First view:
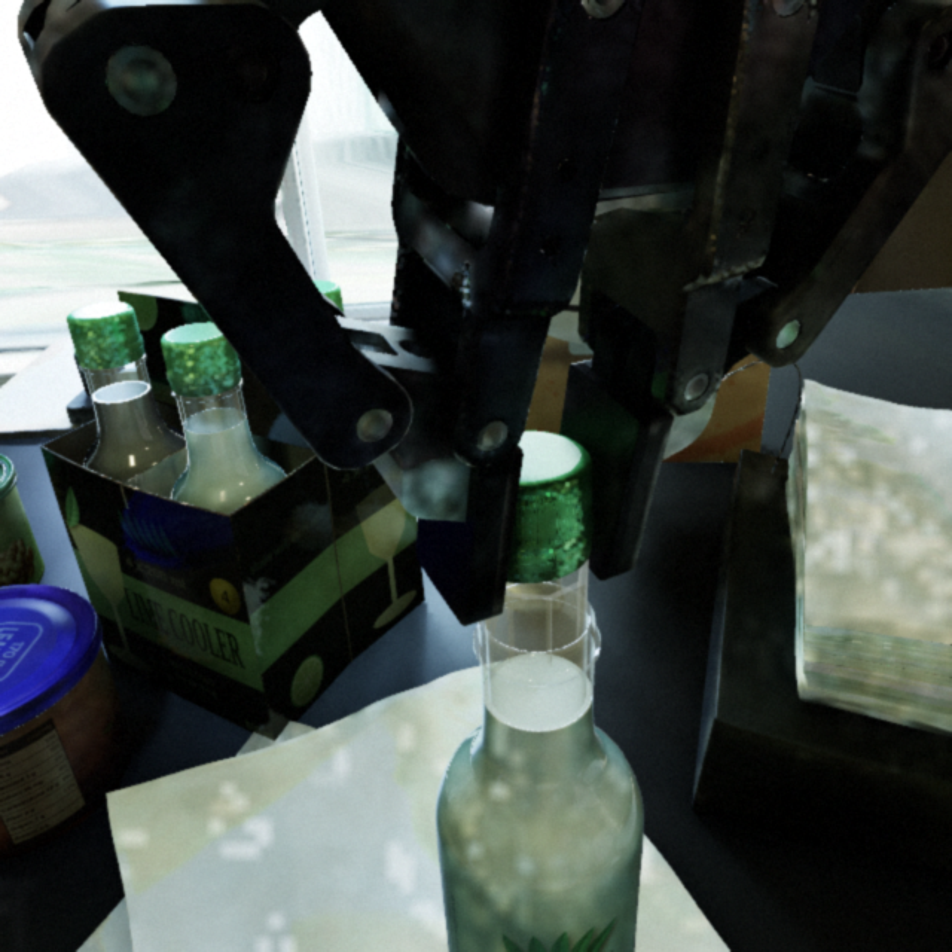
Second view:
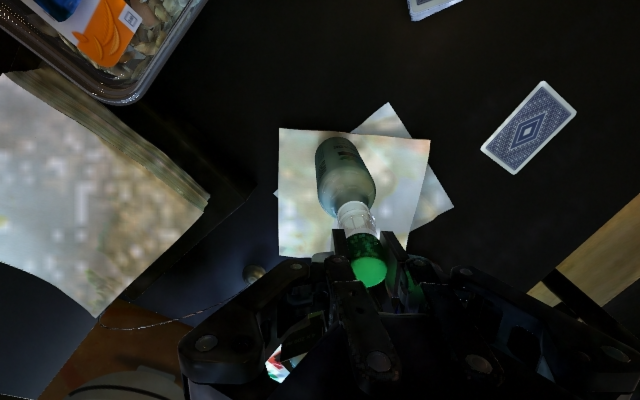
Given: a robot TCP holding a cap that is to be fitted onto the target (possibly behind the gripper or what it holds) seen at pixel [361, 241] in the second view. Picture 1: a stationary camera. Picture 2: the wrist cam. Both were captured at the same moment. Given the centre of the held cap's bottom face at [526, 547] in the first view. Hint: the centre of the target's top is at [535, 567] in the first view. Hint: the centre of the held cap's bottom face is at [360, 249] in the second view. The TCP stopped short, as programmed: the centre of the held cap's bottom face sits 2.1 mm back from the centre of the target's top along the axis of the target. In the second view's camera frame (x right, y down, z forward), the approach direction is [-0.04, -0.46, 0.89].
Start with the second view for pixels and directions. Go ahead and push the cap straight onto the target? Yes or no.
No. Move the cap 1.9 mm right and 3.7 mm closer to the camera. Then guide it straight on.
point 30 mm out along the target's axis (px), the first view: [533, 425]
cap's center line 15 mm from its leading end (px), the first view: [524, 478]
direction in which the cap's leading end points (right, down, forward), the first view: [0.05, 0.89, 0.46]
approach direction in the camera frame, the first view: [0.04, 0.87, 0.49]
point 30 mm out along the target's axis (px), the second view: [371, 276]
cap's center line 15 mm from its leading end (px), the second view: [364, 266]
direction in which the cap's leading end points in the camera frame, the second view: [-0.03, -0.48, 0.88]
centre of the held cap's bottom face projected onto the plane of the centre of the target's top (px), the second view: [360, 247]
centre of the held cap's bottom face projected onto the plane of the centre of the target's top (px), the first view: [526, 556]
